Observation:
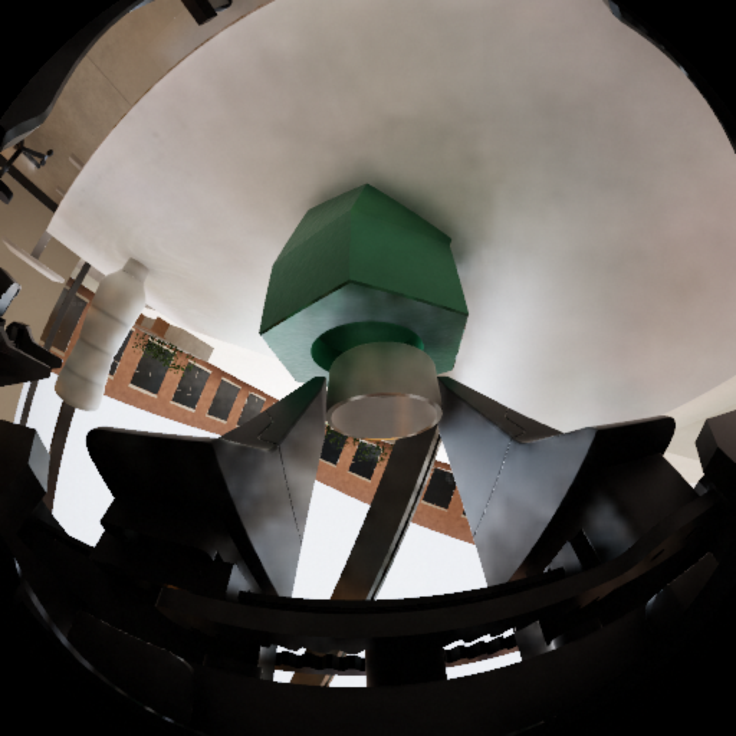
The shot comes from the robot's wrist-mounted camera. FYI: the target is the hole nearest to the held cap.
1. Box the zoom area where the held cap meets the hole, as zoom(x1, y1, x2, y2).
zoom(230, 240, 490, 500)
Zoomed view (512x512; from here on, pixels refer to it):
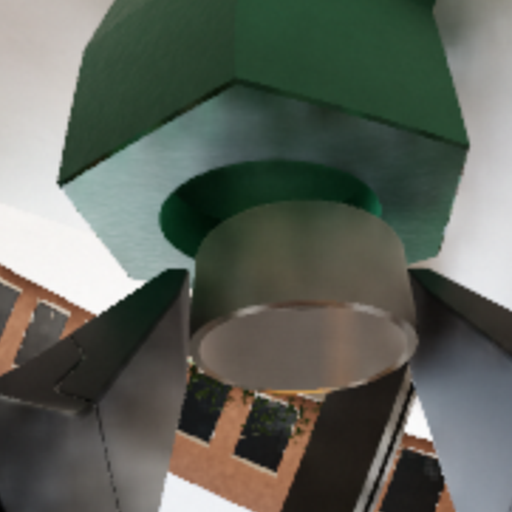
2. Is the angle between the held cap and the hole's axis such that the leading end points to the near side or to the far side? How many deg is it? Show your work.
If it were straight, the held cap would be seen about 64° from end-on
It's seen about 58° from end-on
Its rear end leans 64 - 58 = 6° to the near side, so its leading end points to the far side
Final answer: 6 deg to the far side
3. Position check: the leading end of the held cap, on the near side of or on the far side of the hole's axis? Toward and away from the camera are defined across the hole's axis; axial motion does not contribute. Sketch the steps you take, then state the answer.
Leading end at (300, 257), hole at (270, 225)
Gap along the axis ≈ 4.8 mm
Pushed straight in, it lands at (299, 234)
Its miss has a component of 10.7 px to the far side
Scale that way ≈ 2.6 px/mm
Offset = 10.7 / 2.6 = 4.1 mm
Final answer: far side
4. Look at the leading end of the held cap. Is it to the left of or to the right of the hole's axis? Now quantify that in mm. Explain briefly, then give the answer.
Leading end at (300, 257), hole at (270, 225)
Gap along the axis ≈ 4.8 mm
Pushed straight in, it lands at (299, 234)
Its miss has a component of 27.9 px right
Scale that way ≈ 5.45 px/mm
Offset = 27.9 / 5.45 = 5.1 mm
Final answer: 5.1 mm right
